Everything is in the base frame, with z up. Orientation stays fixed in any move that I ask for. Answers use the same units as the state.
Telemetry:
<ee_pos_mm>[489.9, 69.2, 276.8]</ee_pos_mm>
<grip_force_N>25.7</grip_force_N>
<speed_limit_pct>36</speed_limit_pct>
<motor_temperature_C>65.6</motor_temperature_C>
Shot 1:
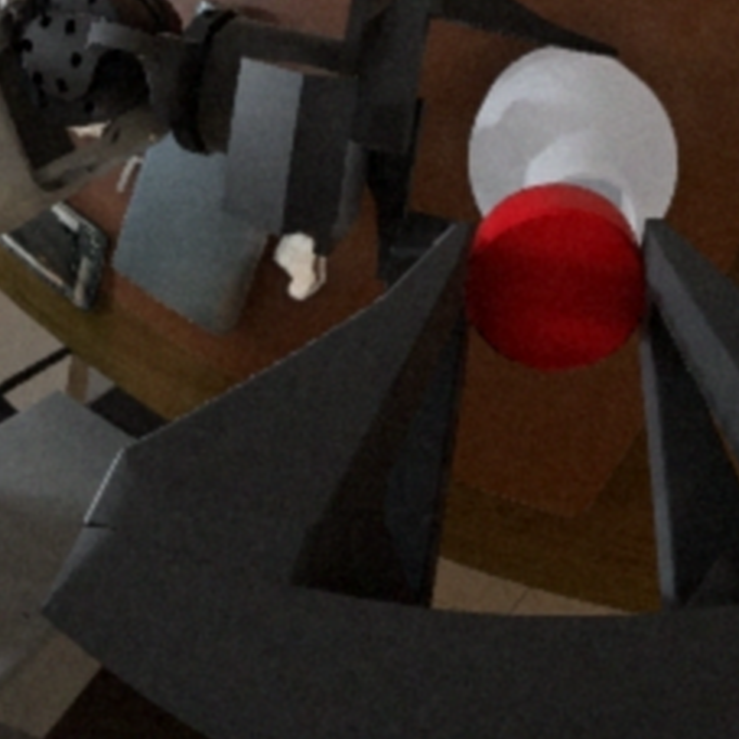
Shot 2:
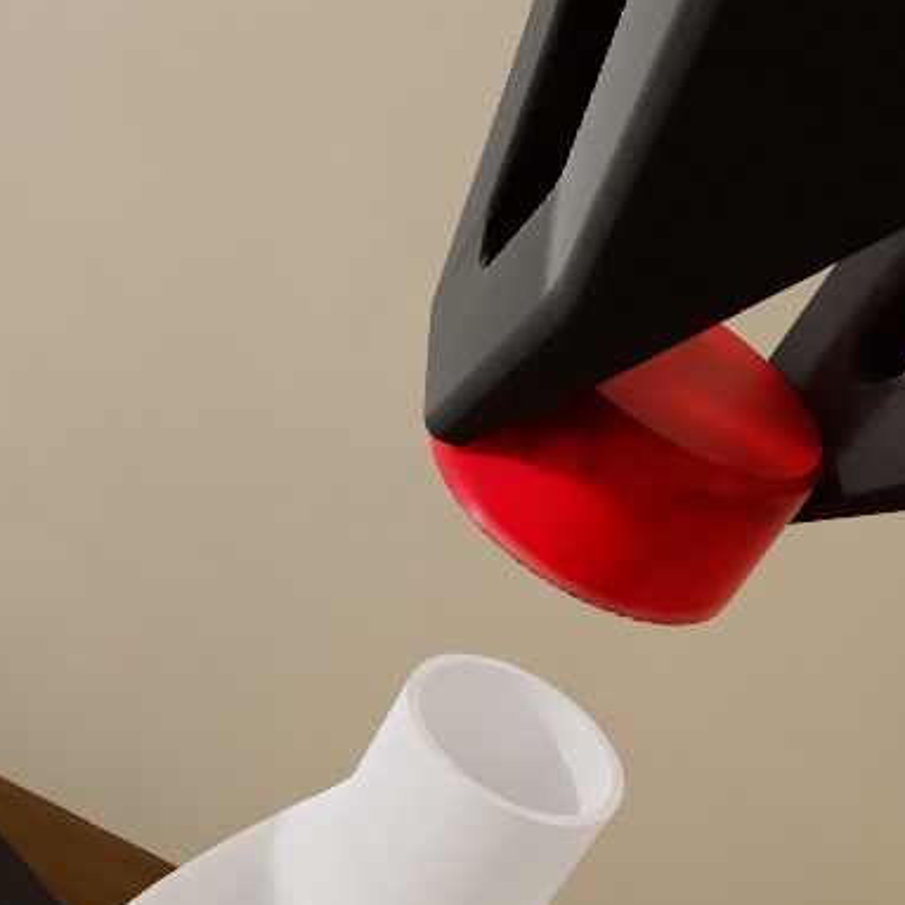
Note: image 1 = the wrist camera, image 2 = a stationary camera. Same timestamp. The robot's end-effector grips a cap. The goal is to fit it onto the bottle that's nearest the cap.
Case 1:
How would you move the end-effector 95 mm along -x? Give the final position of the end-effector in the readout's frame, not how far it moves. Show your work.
Now at [489.9, 69.2, 276.8]
Move by [-95.0, 0.0, 0.0]
x: 489.9 - 95.0 = 394.9
y: 69.2 + 0.0 = 69.2
z: 276.8 + 0.0 = 276.8
Answer: [394.9, 69.2, 276.8]
